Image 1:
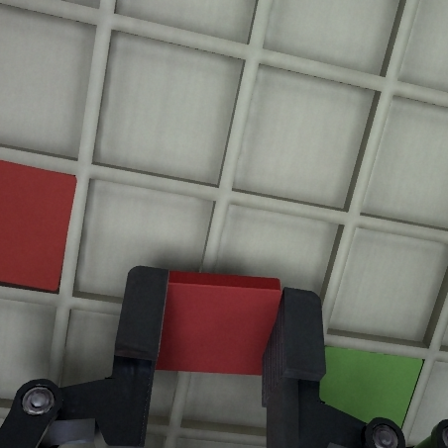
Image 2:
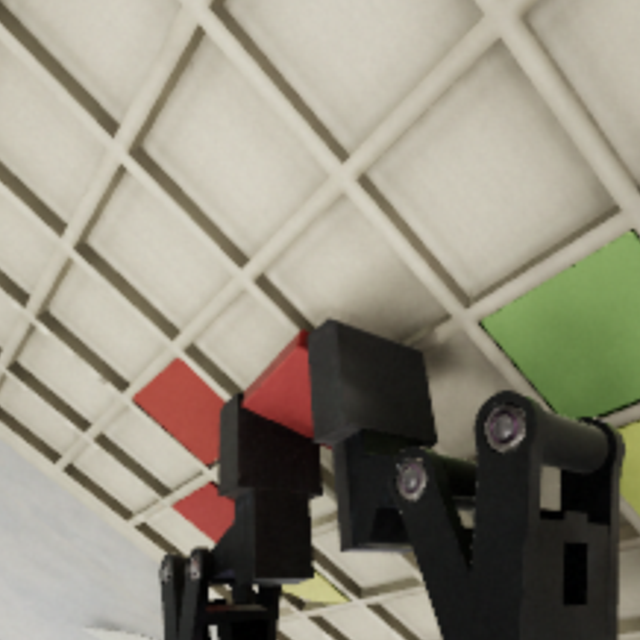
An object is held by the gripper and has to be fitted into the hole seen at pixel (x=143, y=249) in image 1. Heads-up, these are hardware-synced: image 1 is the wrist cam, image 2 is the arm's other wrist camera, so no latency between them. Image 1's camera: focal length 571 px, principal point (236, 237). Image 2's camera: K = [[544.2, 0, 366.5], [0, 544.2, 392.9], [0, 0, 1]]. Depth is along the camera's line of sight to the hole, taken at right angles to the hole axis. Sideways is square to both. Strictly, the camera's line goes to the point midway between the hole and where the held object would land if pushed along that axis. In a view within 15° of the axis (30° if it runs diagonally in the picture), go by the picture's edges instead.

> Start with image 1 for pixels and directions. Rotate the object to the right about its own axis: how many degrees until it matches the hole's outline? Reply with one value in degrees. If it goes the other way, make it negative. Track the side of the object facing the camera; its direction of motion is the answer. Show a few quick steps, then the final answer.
Across its leading end, its midline runs from (151, 315) to (271, 323)
Matched to the hole, that would run from (151, 310) to (270, 328)
So it's rolled about 7° to the left
=> +7
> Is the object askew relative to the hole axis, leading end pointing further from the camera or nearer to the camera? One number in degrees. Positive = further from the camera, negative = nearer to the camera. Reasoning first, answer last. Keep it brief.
If it were straight, the object would be seen about 26° from end-on
It's seen about 45° from end-on
Its tail end leans 45 - 26 = 19° further from the camera, so its leading end points nearer to the camera
=> -19
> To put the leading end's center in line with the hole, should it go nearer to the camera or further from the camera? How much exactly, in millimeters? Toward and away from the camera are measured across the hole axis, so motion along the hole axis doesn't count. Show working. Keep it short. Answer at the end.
Image 1: leading end at (211, 319), hole at (143, 249)
Image 2: leading end at (330, 393), hole at (258, 368)
Let g be the gap along the axis, d the offset away from image 1's camera, and s the offset to the right in image 1
s ≈ 13.4 mm
In image 1 it looks 13.7 mm out along the axis: 0.31 g + 0.94 d - 0.16 s = 13.7
In image 2 it looks -4.7 mm out along the axis: 0.75 g - 0.08 d - 0.66 s = -4.7
Solving: g = 7.1 mm, d = 14.5 mm
=> Nearer, 14.5 mm
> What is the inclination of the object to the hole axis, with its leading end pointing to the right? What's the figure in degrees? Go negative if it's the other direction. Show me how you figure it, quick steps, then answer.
Leading end at (211, 319)
10 mm back along its center line: (211, 355)
If it were straight, that would be at (216, 341)
The difference has a component of 5.5 px to the left
At about 5.06 px/mm, that's 5.5 / 5.06 = 1.1 mm
Its tail end leans asin(1.1 / 10) = 6° that way, so its leading end points to the right
=> +6
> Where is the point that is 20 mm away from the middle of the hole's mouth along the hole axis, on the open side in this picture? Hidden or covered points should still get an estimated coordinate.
(140, 283)
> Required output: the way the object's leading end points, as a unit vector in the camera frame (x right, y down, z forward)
[-0.03, -0.60, 0.80]
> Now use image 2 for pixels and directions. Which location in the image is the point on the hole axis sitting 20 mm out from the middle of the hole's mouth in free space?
(206, 431)
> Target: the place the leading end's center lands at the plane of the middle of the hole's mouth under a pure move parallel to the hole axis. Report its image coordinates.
(344, 371)
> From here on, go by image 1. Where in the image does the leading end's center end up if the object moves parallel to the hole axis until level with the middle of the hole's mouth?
(209, 306)
